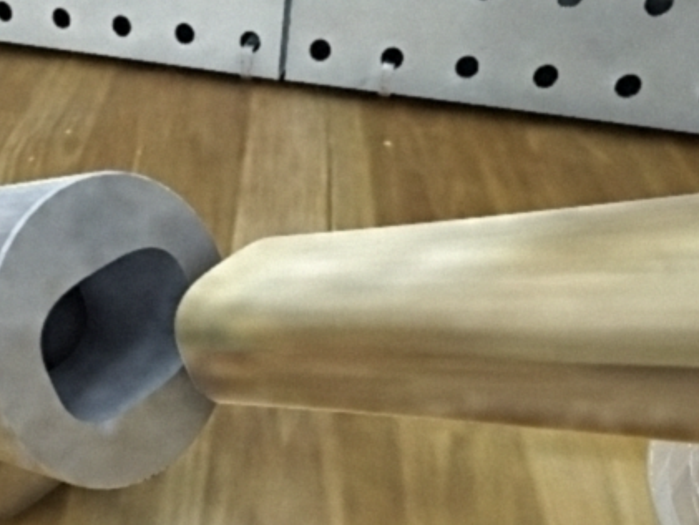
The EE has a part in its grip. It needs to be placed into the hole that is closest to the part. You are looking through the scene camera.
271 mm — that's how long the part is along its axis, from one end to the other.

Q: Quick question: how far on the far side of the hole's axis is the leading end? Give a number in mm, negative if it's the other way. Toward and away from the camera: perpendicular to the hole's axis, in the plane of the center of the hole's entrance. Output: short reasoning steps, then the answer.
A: Leading end at (242, 318), hole at (125, 334)
Gap along the axis ≈ 8.7 mm
Pushed straight in, it lands at (201, 316)
Its miss has a component of 74.4 px farther from the camera
Scale that way ≈ 5.04 px/mm
Offset = 74.4 / 5.04 = 14.8 mm
Final answer: 14.8

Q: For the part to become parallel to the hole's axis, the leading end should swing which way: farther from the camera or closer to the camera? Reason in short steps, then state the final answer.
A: Leading end at (242, 318)
50 mm back along its center line: (588, 315)
If it were straight, that would be at (600, 339)
The difference has a component of 12.7 px closer to the camera
At about 4.04 px/mm, that's 12.7 / 4.04 = 3.1 mm
Its rear end leans asin(3.1 / 50) = 4° that way, so its leading end points farther from the camera
Final answer: closer

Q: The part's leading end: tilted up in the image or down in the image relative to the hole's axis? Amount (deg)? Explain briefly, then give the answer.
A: Leading end at (242, 318)
50 mm back along its center line: (588, 315)
If it were straight, that would be at (600, 339)
The difference has a component of 22.5 px up in the image
At about 10.02 px/mm, that's 22.5 / 10.02 = 2.2 mm
Its rear end leans asin(2.2 / 50) = 3° that way, so its leading end points down in the image
Final answer: 3 deg down

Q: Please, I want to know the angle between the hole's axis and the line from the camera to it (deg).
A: 39

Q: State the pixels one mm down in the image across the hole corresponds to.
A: 7.0
